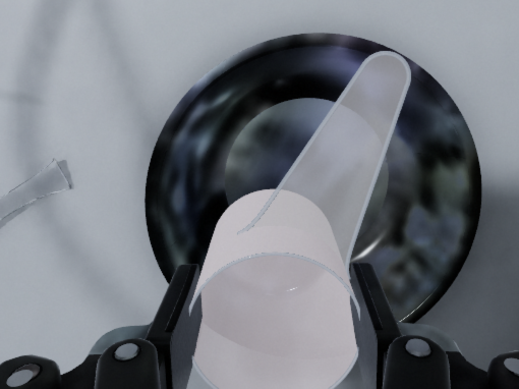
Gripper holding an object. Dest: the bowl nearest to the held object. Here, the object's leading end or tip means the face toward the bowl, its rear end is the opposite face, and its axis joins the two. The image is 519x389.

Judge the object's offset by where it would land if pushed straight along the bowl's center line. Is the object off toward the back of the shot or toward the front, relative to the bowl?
Toward the back

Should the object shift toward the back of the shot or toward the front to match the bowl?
Toward the front

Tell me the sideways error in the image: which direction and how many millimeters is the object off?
Left, 20 mm

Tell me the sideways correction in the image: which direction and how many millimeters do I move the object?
Right, 20 mm

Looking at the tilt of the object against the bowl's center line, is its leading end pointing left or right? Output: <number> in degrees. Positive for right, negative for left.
4

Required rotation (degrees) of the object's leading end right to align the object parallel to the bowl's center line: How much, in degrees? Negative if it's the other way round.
-4

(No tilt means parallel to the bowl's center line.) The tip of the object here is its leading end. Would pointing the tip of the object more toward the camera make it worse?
Yes

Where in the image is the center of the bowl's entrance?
(317, 203)

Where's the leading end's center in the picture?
(273, 242)

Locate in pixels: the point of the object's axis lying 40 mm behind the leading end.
(274, 314)

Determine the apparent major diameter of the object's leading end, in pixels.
116 px

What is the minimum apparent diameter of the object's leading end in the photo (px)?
106 px

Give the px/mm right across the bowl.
2.6

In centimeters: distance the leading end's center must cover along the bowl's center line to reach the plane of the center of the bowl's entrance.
0.9 cm

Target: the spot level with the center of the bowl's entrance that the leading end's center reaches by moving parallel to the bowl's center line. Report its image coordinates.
(271, 231)
